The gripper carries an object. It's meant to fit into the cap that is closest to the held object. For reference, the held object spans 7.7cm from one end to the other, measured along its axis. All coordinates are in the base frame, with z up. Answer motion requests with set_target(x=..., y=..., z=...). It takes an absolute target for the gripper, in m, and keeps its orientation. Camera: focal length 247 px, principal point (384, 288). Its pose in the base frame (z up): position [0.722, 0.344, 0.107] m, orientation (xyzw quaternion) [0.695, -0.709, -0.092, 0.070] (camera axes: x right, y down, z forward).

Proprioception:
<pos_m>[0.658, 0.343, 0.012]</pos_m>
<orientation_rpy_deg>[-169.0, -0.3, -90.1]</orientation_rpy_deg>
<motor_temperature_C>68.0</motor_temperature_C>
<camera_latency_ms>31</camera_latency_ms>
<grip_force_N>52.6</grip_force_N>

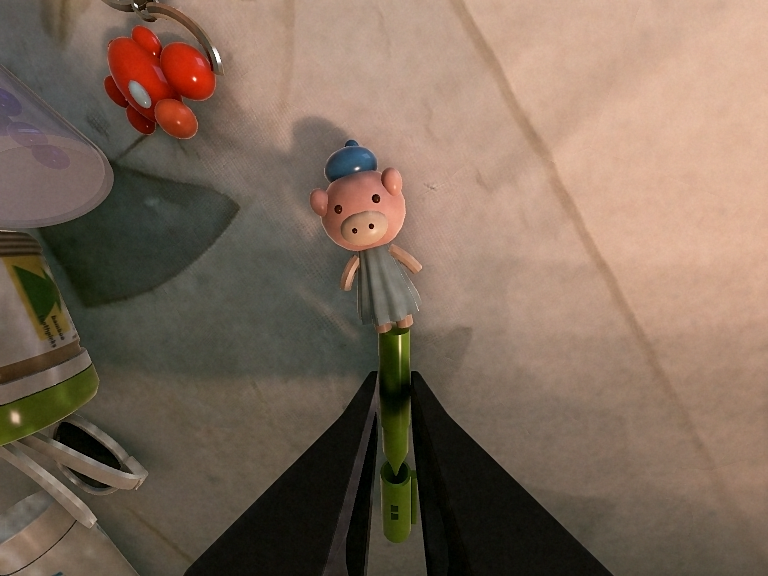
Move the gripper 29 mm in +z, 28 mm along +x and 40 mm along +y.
set_target(x=0.686, y=0.383, z=0.041)
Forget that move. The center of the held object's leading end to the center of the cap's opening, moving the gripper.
set_target(x=0.657, y=0.343, z=0.010)
